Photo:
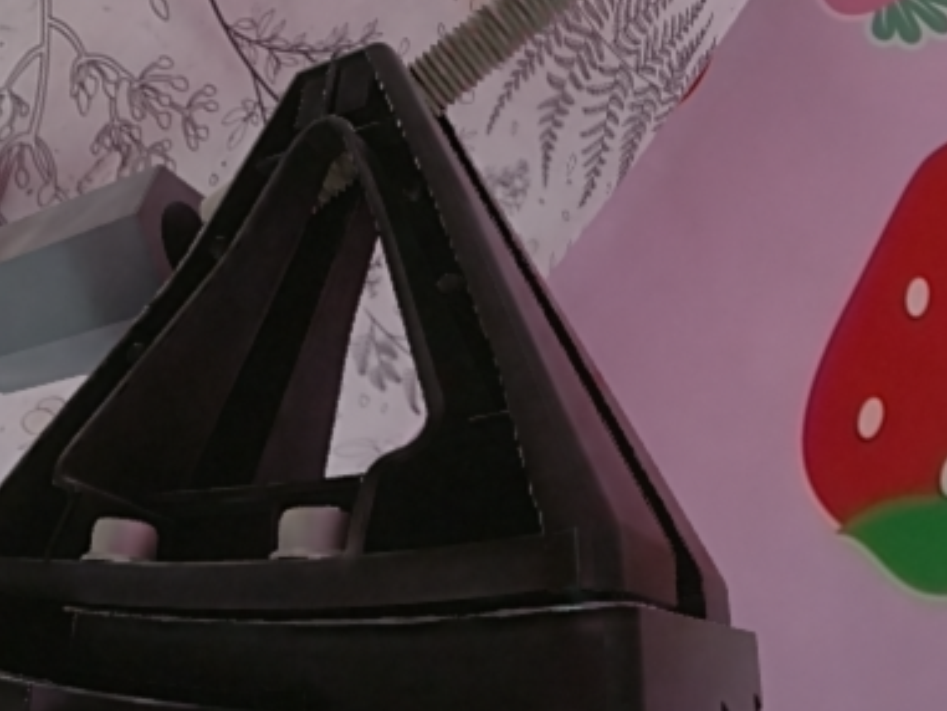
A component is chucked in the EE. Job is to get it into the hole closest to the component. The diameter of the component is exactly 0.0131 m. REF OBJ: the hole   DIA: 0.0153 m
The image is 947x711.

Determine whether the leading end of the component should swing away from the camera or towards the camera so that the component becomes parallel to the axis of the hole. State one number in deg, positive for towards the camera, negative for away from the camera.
-8

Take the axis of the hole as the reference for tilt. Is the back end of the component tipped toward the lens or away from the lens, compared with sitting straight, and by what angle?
Away from the lens, 8°

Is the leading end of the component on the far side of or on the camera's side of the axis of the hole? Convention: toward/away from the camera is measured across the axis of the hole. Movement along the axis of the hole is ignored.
camera's side

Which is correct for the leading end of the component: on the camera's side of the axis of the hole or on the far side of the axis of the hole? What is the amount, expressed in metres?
0.0087 m to the camera's side

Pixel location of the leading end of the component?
(229, 241)

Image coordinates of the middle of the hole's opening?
(191, 249)

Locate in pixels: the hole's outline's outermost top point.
(173, 200)

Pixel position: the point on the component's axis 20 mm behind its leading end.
(344, 152)

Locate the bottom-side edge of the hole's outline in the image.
(209, 297)

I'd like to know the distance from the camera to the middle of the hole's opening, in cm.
13.5 cm

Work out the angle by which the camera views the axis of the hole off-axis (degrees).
62

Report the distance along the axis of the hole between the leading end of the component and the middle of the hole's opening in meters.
0.0107 m

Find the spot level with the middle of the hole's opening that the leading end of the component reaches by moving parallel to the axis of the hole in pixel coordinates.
(165, 263)

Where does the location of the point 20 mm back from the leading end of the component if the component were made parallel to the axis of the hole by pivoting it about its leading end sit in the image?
(361, 193)
